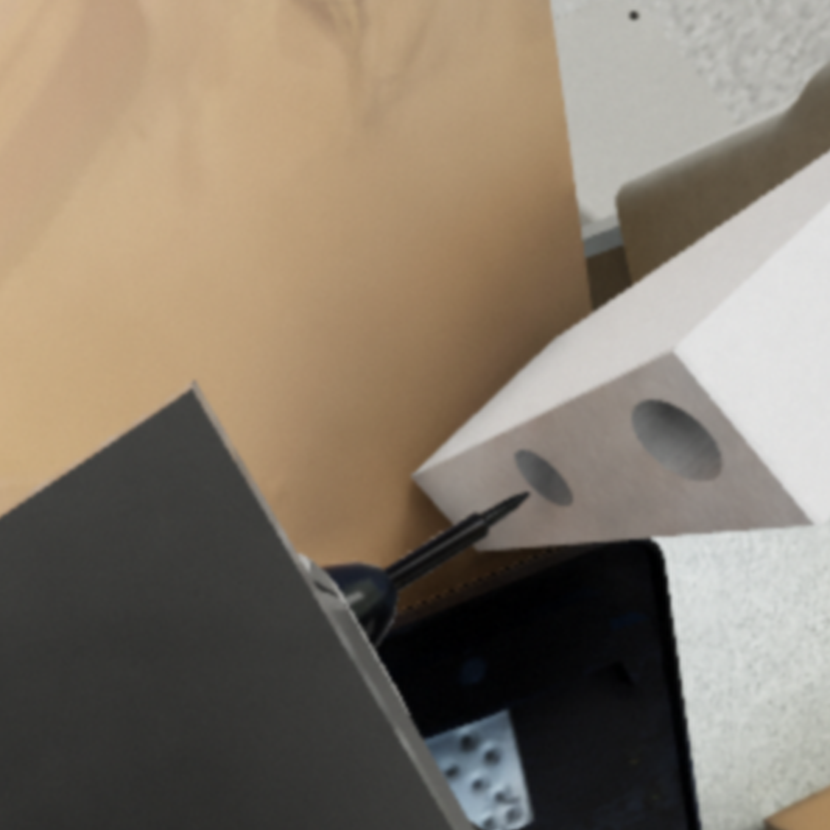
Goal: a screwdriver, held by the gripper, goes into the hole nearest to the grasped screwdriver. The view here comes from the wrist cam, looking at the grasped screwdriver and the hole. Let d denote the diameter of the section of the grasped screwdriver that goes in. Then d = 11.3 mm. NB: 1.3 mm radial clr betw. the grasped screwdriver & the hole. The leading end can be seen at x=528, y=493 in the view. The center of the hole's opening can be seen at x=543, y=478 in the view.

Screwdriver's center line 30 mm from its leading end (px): x=384, y=584
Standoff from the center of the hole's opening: 4.4 mm
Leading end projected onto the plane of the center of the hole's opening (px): x=547, y=475
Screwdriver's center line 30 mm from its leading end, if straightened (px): x=403, y=609
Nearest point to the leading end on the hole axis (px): x=524, y=495
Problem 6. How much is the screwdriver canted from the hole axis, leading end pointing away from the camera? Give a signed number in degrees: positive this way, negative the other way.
1
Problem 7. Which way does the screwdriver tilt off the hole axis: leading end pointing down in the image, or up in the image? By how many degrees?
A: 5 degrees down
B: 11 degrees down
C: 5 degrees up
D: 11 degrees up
B
